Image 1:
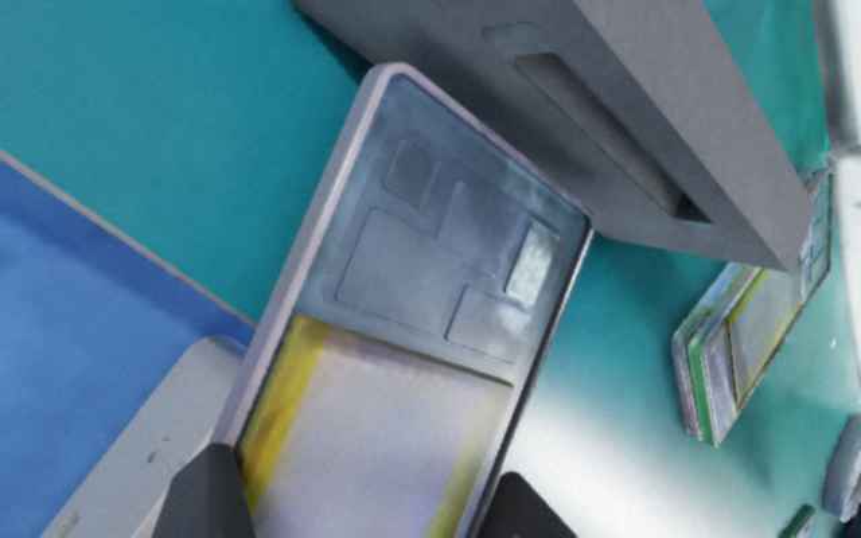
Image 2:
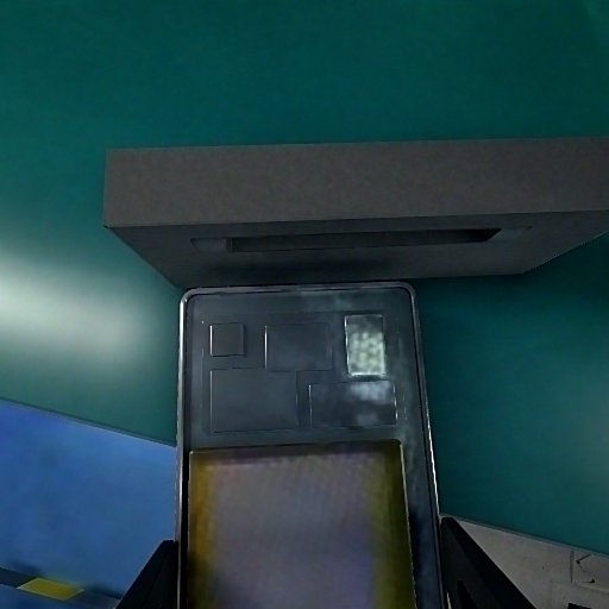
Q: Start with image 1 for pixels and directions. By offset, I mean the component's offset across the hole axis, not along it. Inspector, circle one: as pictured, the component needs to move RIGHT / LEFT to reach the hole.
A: Right
